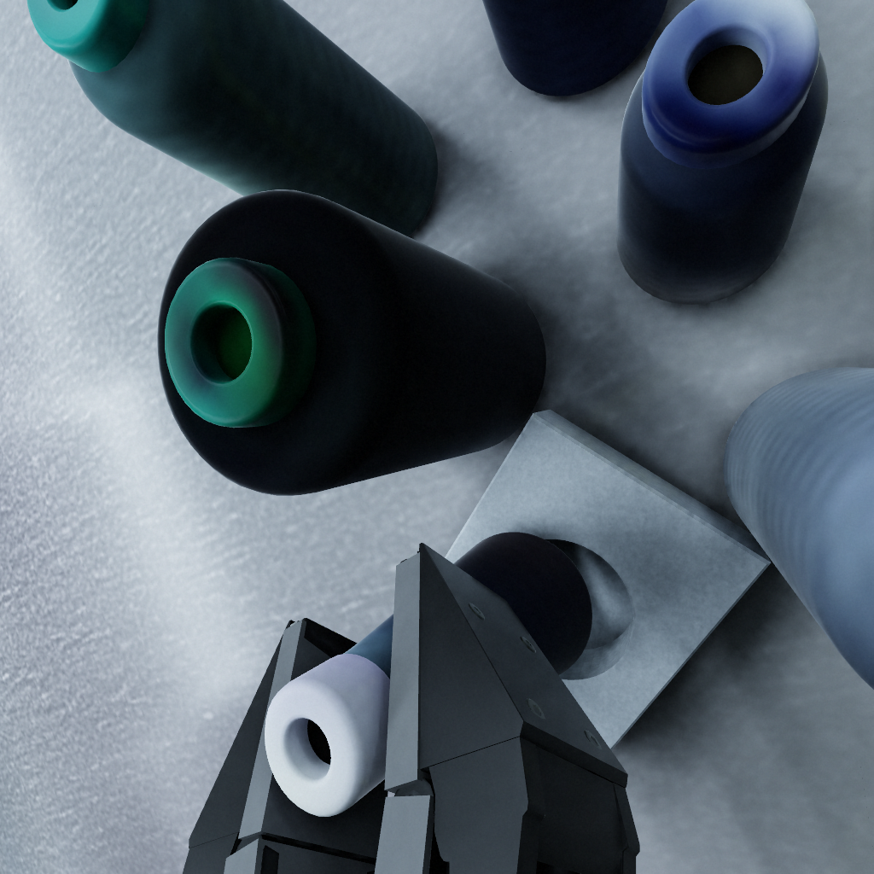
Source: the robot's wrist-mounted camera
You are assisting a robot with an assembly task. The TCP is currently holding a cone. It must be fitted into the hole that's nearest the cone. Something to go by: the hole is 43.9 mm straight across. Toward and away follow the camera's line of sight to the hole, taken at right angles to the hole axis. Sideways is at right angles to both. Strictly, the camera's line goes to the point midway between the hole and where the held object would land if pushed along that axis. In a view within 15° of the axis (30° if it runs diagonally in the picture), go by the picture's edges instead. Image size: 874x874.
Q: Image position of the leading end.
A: (521, 602)

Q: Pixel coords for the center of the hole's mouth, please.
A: (557, 609)

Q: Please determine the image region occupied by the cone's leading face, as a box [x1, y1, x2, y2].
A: [459, 531, 593, 675]

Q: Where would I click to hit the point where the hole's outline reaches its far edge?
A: (524, 664)

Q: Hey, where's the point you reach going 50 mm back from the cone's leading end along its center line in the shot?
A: (439, 659)

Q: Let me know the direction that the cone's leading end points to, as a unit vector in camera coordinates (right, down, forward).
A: [0.50, 0.03, 0.87]

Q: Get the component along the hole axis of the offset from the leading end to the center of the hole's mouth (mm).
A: 7.1 mm

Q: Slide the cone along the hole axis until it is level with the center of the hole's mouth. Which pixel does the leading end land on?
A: (527, 594)

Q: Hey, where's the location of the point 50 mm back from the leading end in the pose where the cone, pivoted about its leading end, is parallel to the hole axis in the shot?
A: (461, 691)

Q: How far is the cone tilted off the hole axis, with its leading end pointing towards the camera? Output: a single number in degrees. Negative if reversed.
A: -3.2

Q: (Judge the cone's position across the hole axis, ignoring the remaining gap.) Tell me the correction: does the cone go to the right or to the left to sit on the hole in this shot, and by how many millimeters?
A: To the right, 9.8 millimeters

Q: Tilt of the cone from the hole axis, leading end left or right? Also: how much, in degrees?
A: Right, 8.4°

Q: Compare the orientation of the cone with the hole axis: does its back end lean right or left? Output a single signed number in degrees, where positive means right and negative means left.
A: -8.4
